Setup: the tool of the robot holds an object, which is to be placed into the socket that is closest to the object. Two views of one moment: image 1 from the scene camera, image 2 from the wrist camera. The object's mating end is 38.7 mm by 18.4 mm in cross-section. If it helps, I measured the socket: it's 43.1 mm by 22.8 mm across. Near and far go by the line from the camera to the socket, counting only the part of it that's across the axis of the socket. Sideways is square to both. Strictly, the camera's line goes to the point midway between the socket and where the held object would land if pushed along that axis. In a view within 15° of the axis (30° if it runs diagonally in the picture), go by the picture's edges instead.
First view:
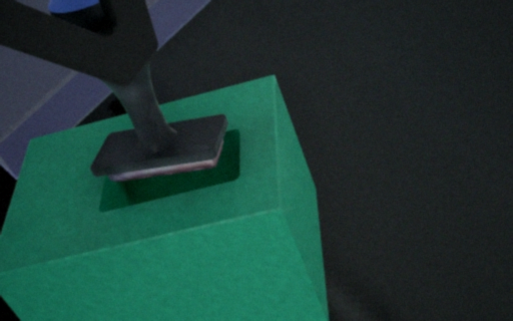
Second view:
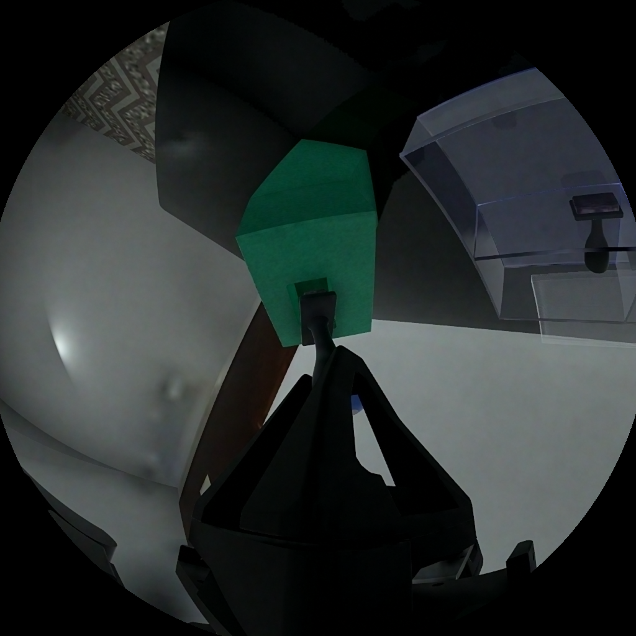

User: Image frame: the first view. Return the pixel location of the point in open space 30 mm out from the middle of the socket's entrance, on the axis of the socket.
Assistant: [129, 91]
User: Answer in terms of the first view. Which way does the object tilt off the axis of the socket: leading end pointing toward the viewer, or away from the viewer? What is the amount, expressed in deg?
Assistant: 6 deg toward
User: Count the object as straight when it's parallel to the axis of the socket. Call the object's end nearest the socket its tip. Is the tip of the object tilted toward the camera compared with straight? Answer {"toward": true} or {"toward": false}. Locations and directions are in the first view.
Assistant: {"toward": true}
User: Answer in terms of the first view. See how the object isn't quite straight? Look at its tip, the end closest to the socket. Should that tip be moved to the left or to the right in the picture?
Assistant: Right
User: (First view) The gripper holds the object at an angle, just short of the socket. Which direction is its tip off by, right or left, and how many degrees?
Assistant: Left, 2 degrees
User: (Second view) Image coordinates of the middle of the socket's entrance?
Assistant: [314, 309]
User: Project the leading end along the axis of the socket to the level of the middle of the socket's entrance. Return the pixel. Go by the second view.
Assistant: [314, 309]
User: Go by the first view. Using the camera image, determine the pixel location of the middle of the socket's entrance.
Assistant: [170, 169]
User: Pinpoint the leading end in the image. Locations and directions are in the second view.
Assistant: [314, 312]
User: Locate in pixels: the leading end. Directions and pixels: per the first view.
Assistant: [168, 164]
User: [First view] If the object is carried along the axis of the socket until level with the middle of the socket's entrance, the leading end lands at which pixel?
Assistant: [170, 169]
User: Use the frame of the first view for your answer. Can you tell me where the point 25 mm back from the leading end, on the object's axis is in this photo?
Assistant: [135, 92]
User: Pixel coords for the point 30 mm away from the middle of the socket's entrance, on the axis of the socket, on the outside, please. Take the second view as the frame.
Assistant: [320, 353]
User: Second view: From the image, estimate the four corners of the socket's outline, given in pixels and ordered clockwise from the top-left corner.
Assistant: [285, 284], [330, 276], [336, 328], [301, 334]
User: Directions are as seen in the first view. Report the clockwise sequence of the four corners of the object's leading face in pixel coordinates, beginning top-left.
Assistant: [123, 159], [225, 143], [216, 169], [110, 184]
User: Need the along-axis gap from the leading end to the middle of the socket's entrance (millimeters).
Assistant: 2.3
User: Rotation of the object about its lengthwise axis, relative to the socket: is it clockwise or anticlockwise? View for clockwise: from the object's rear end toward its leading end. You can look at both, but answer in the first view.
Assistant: Clockwise
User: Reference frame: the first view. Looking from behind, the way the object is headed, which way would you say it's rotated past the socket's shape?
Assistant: Clockwise.
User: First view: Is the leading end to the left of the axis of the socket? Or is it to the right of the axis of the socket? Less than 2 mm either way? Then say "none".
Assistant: none
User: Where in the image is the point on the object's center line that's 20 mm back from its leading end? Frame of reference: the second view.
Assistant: [323, 340]
